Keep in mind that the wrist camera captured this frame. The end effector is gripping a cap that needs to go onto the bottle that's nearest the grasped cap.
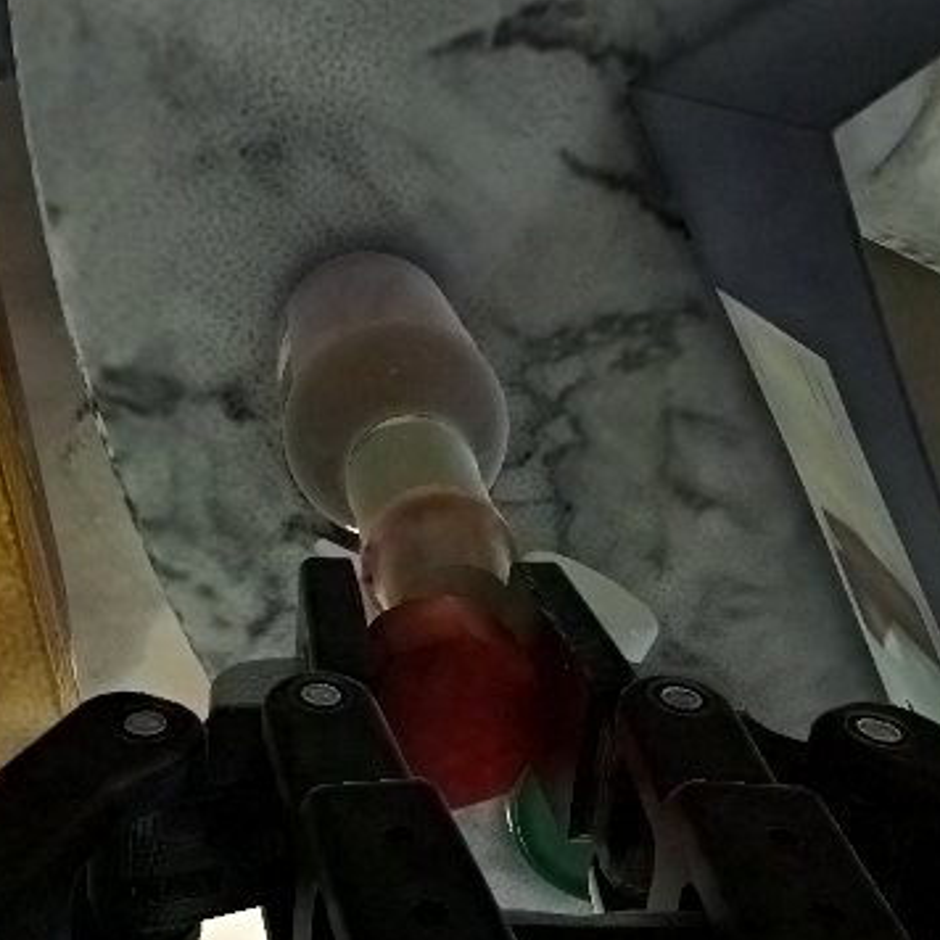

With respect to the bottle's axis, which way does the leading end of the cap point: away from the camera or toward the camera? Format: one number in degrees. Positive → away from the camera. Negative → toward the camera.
5

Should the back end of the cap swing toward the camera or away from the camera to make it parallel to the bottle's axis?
away

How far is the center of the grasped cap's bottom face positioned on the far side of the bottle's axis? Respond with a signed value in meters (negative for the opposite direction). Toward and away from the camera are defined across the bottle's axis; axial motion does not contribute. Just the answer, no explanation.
-0.002

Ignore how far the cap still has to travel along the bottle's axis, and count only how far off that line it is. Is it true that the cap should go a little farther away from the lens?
Yes

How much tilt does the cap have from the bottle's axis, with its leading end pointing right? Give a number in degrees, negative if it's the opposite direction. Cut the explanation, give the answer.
-4

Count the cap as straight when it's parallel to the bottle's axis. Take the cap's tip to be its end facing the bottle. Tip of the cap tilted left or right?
Left

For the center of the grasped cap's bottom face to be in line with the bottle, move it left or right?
right

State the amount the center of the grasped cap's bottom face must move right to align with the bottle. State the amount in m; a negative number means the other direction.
0.006

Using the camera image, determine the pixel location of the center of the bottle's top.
(456,618)

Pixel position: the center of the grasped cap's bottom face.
(432,678)

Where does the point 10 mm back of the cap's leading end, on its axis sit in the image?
(446,711)

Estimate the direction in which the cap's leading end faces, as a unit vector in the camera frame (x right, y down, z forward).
[-0.03, -0.29, 0.96]

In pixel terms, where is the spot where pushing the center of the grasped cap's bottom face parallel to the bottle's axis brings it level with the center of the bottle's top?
(416,615)

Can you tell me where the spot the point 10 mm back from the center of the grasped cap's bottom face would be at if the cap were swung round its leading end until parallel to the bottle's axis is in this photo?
(443,718)

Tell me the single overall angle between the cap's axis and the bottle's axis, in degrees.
6°
